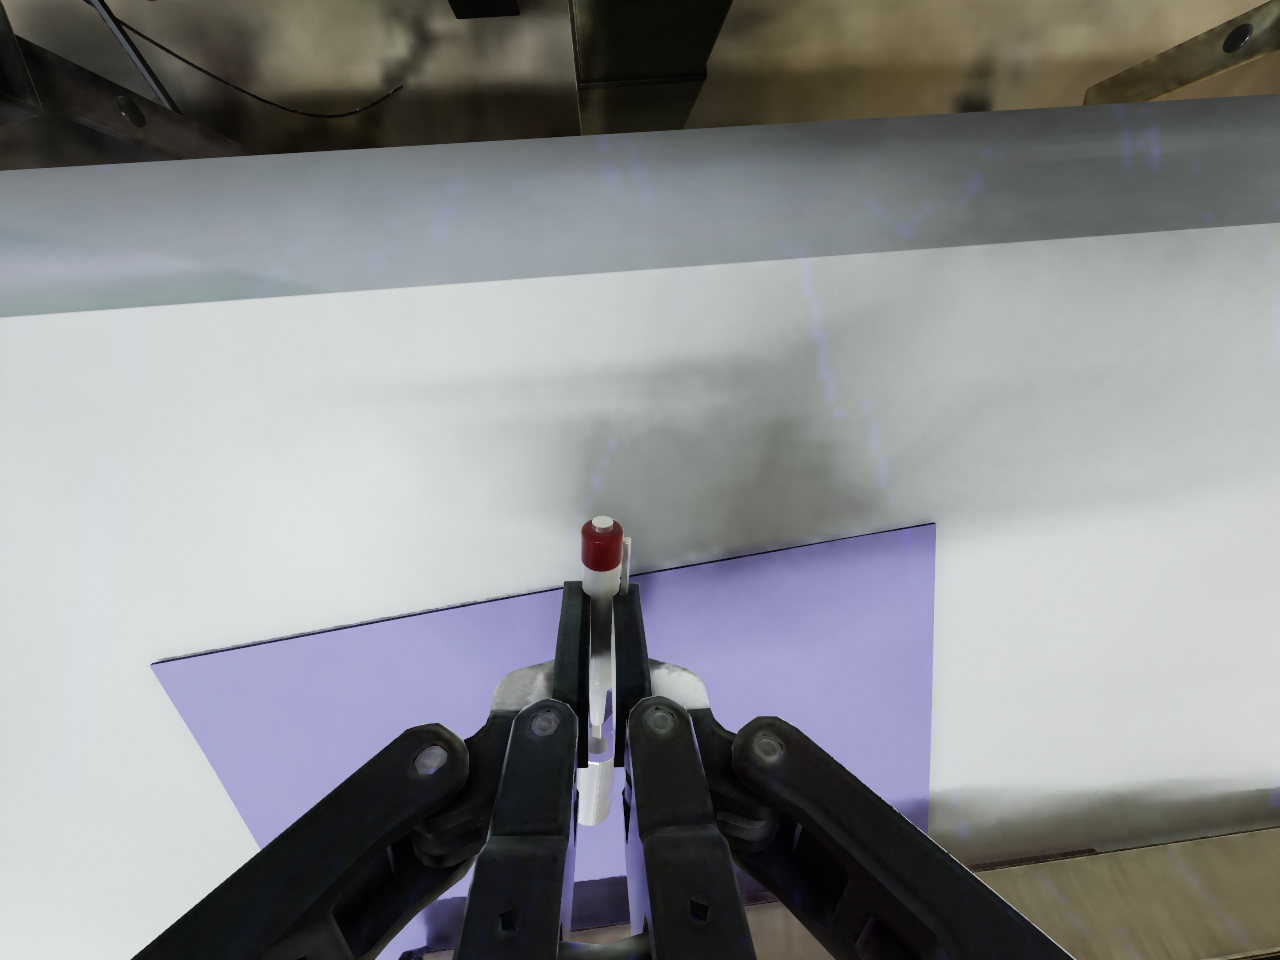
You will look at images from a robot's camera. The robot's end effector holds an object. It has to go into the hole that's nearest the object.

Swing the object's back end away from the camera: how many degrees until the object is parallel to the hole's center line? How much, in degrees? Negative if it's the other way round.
10.6
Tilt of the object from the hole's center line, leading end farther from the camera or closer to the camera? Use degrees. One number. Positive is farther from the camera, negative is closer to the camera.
10.6
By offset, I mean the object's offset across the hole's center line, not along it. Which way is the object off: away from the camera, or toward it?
toward
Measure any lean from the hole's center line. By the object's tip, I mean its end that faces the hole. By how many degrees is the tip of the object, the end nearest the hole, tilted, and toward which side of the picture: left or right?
3.0° to the right
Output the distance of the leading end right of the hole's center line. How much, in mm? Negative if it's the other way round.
-0.2
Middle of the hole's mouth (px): (596, 744)
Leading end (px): (596, 736)
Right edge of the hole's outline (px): (608, 745)
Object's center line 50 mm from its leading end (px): (600, 615)
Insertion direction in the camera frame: [-0.11, 0.95, 0.31]
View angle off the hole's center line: 44.1°
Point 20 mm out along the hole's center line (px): (602, 694)
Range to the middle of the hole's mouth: 18.6 cm
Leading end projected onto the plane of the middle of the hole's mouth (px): (594, 759)
